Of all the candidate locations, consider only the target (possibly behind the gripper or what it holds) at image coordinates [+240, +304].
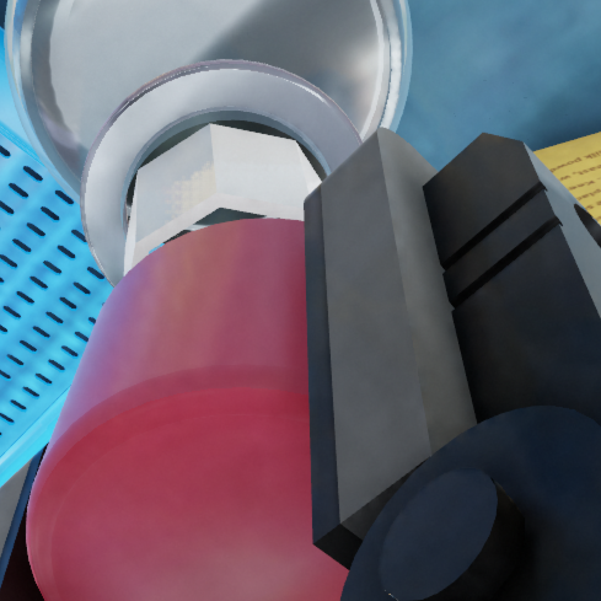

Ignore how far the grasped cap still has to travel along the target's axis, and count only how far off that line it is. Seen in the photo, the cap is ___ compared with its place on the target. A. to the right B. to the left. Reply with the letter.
A
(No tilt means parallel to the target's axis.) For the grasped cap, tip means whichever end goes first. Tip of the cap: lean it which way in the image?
Left
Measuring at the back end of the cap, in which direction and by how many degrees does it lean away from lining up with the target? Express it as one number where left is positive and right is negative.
+9°
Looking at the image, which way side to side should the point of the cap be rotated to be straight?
Left
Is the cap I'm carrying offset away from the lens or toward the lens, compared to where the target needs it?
It's offset toward the lens.
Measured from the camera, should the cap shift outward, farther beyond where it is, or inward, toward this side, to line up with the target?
Outward
